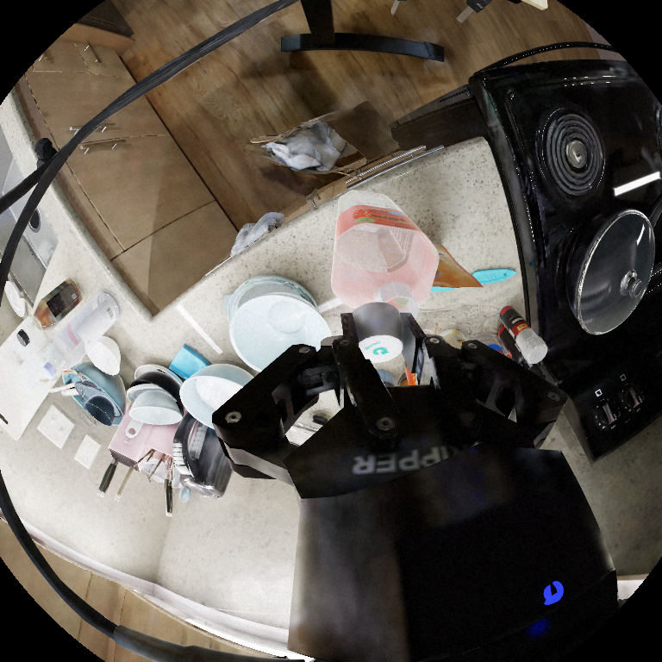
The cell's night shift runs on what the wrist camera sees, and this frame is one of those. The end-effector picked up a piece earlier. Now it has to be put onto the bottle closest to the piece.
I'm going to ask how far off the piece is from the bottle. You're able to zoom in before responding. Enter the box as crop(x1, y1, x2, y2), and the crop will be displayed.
crop(310, 240, 450, 380)
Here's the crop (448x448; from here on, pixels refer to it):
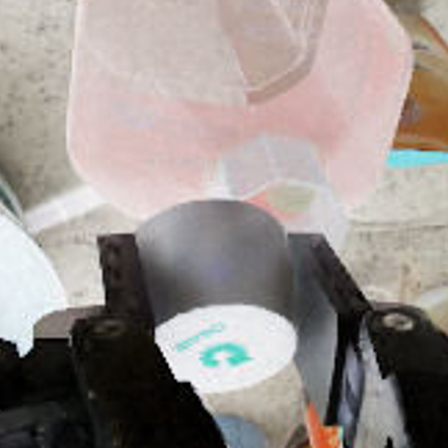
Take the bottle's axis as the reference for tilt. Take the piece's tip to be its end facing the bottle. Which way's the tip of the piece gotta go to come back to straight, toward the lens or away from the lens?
Away
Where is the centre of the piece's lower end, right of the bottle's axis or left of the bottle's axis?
Left
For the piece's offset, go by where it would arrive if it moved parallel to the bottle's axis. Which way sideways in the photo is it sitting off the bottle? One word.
left
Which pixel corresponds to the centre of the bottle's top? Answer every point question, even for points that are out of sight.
(283,234)
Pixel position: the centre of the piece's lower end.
(206,254)
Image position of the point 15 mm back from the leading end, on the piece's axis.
(214,315)
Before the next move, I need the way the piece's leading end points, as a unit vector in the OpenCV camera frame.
[-0.01, -0.79, 0.61]
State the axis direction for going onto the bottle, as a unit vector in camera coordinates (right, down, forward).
[0.03, -0.59, 0.80]
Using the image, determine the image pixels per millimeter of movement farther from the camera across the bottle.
4.1
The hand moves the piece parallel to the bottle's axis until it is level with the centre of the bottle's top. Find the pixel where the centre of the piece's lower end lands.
(203,239)
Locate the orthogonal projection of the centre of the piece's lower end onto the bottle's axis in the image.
(288,248)
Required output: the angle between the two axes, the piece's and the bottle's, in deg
15.9
